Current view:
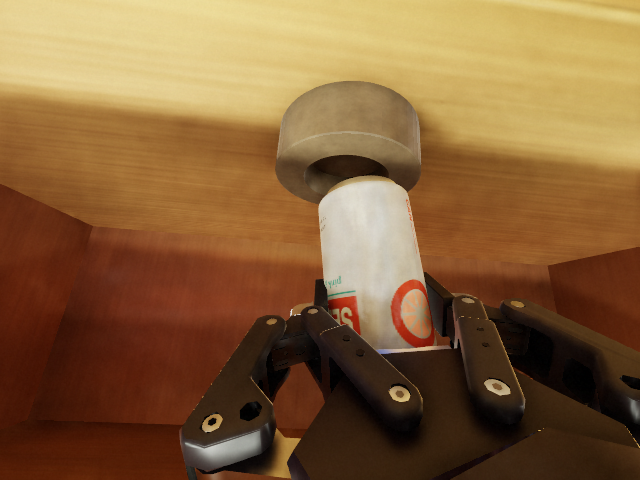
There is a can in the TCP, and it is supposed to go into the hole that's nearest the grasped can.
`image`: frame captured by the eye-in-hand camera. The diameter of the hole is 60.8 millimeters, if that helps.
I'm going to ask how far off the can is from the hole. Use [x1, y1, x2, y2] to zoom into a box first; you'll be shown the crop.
[230, 40, 530, 340]
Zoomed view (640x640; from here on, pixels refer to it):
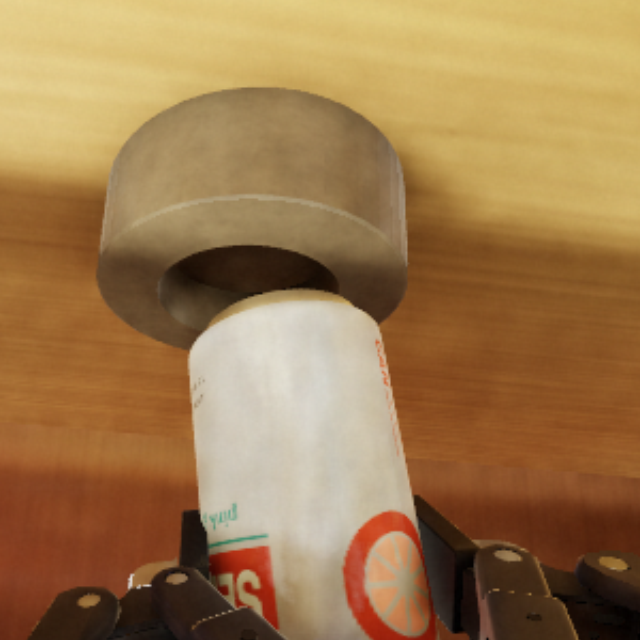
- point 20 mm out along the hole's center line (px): (245, 353)

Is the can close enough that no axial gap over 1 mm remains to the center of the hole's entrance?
no
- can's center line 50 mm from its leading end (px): (299, 485)
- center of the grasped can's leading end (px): (279, 327)
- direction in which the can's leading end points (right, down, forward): [-0.07, -0.95, 0.30]
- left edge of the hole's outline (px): (158, 298)
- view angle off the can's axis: 63°

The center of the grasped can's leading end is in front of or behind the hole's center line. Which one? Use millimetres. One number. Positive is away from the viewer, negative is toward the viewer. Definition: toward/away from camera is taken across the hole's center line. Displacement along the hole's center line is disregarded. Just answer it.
-9.6

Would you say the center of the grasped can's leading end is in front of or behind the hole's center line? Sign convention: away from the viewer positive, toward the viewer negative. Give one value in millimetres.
-9.6
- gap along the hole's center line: 15.5 mm

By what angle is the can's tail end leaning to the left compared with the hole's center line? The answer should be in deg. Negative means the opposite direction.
-8

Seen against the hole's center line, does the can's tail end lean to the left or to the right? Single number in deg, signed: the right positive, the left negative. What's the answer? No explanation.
+8
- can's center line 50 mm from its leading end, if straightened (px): (275, 486)
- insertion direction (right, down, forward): [0.07, -0.96, 0.28]
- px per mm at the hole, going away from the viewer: 1.5
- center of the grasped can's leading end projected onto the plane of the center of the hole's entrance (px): (280, 283)
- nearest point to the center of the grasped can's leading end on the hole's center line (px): (245, 340)
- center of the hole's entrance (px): (247, 298)
